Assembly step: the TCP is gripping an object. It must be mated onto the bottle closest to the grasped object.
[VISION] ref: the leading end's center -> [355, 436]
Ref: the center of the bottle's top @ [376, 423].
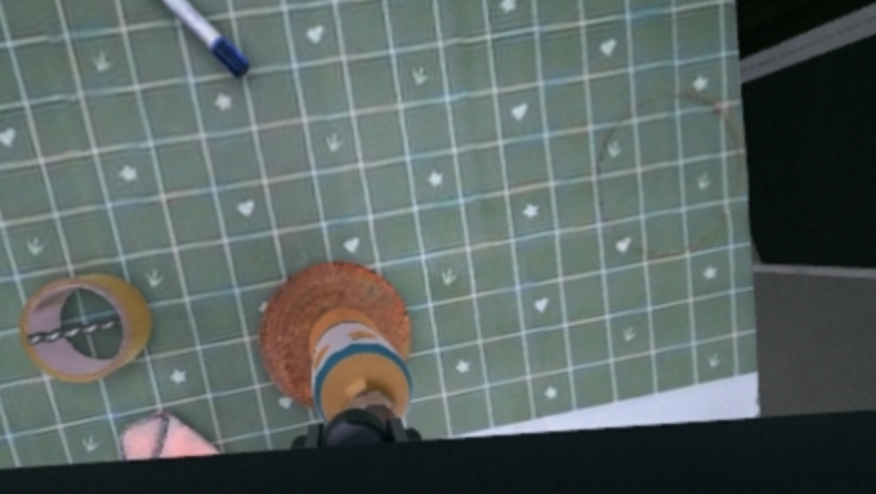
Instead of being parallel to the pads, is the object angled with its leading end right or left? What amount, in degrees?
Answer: Can't tell exactly from this view: somewhere between 26° left and 4° right. I'd look again from closer, or from another side.
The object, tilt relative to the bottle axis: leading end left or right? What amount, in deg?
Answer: right, 4°
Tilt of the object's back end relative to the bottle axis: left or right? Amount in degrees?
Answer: left, 4°
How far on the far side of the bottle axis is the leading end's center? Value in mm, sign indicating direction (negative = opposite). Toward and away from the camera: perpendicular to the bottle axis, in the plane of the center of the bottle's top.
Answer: -5
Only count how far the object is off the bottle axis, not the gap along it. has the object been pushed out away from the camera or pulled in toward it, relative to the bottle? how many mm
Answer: pulled in toward the camera, 5 mm
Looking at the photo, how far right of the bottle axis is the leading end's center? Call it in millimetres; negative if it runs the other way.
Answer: -12
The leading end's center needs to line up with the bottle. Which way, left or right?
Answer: right
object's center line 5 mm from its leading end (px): [355, 441]
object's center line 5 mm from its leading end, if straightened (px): [356, 441]
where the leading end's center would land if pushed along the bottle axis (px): [351, 422]
